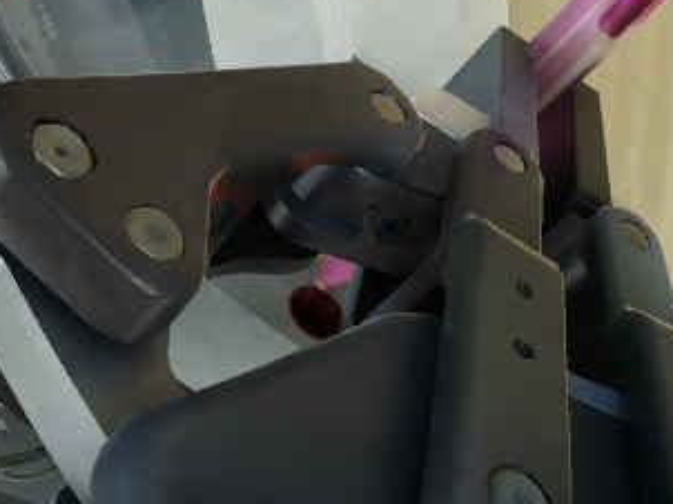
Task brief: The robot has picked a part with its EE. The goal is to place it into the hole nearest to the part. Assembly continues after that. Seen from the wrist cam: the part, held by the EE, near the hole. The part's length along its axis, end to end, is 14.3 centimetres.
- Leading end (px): [320, 284]
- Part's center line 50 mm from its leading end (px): [464, 150]
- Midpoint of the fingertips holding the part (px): [510, 100]
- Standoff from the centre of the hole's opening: 3 mm
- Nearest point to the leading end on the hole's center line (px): [325, 306]
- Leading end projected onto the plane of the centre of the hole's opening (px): [312, 291]
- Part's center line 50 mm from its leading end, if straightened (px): [461, 166]
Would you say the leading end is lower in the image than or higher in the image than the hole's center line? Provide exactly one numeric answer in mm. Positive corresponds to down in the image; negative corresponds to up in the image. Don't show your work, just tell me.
-4
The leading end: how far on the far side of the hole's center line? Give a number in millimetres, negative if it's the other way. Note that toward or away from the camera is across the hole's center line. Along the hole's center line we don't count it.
+3
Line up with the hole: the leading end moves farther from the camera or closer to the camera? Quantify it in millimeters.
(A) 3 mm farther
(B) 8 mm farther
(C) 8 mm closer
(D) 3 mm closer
D
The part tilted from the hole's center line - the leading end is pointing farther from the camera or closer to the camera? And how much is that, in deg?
Closer, 4.5°
